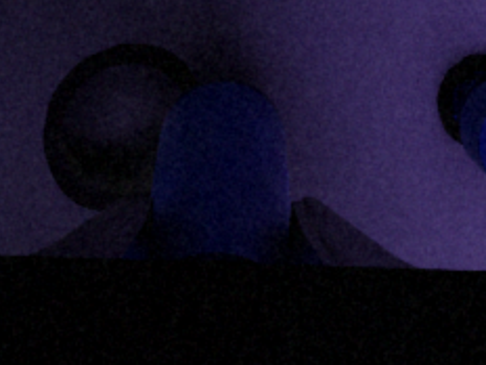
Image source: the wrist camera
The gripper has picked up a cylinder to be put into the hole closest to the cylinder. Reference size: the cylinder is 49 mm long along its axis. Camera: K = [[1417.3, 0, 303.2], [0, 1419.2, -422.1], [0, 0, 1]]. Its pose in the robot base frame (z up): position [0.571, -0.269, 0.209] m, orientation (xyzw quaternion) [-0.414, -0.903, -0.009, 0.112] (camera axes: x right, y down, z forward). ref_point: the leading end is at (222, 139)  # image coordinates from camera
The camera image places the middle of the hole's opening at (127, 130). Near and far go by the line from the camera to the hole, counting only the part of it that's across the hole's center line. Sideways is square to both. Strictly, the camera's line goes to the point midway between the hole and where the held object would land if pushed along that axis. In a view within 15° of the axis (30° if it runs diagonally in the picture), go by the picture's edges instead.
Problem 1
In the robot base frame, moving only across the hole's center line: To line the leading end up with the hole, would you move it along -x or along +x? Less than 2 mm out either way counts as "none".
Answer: +x

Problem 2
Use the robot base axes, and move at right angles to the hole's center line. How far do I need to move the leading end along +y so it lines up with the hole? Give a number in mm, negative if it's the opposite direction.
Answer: -9

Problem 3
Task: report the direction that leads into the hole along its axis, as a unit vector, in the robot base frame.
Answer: [0.00, 0.00, -1.00]

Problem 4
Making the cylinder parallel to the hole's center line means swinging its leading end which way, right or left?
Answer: Left

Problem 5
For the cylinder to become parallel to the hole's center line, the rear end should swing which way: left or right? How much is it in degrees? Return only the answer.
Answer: Right, 10°

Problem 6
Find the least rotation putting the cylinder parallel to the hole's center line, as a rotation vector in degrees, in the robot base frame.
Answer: [-5, -9, 0]

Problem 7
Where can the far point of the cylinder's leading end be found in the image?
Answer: (246, 197)

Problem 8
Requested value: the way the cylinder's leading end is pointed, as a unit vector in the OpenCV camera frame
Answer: [-0.04, 0.01, 1.00]

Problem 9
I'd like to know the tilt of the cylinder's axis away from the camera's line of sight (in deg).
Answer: 21°

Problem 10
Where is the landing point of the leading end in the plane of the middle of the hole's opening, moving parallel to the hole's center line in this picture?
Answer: (213, 120)

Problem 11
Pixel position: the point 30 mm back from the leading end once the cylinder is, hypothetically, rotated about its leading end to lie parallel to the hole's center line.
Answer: (265, 224)
